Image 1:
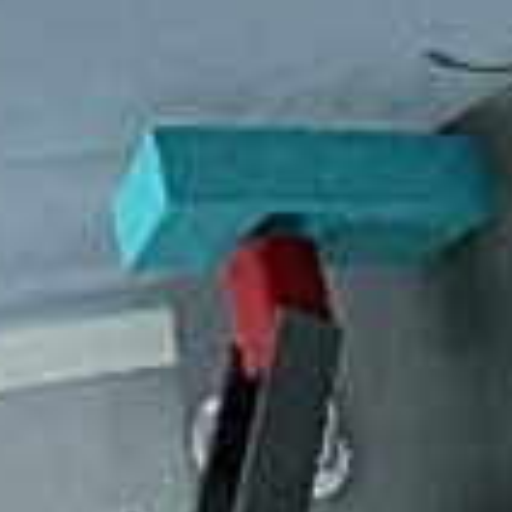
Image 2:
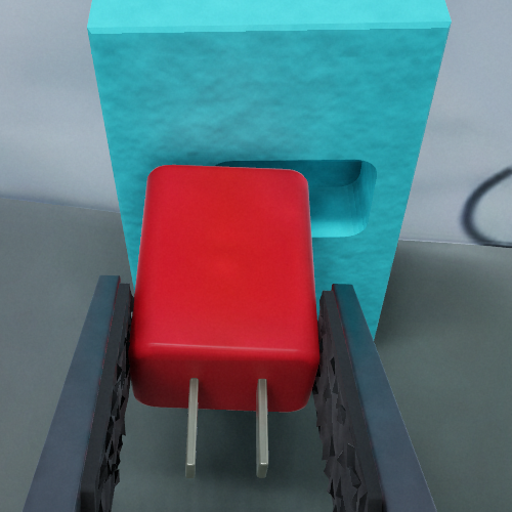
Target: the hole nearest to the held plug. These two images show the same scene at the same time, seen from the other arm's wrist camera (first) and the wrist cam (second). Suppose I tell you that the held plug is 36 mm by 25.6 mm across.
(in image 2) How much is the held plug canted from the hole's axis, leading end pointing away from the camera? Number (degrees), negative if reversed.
-1
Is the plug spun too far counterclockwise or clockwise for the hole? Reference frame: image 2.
Clockwise
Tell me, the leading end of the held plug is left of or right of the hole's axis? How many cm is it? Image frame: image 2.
left, 1.49 cm
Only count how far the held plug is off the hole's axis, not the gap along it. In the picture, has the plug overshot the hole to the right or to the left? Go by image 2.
It has overshot to the left.
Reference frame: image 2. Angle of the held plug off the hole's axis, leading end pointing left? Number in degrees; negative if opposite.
-1
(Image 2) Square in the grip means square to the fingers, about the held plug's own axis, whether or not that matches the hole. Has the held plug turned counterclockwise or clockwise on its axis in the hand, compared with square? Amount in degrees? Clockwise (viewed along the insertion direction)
counterclockwise, 1°
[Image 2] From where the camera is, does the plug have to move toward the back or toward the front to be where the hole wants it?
back
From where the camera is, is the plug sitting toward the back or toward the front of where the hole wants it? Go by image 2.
front
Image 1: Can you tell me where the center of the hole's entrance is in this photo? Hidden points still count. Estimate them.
(288, 230)
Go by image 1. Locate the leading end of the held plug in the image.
(269, 250)
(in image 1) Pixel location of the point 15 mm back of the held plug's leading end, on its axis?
(277, 287)
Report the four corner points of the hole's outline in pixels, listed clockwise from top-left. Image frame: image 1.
(268, 211), (345, 211), (307, 248), (235, 249)
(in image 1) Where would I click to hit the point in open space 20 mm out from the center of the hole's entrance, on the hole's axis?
(299, 281)
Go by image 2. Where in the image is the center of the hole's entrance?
(290, 200)
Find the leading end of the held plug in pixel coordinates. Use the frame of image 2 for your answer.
(226, 199)
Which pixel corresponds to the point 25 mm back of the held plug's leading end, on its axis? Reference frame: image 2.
(224, 291)
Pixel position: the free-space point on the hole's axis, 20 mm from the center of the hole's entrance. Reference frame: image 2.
(295, 270)
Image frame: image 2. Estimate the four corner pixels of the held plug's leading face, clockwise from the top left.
(147, 160), (309, 166), (297, 235), (151, 230)
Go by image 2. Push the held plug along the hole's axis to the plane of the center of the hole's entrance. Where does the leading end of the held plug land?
(226, 193)
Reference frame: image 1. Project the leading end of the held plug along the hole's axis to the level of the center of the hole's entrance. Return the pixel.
(268, 245)
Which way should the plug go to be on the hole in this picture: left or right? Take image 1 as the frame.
right
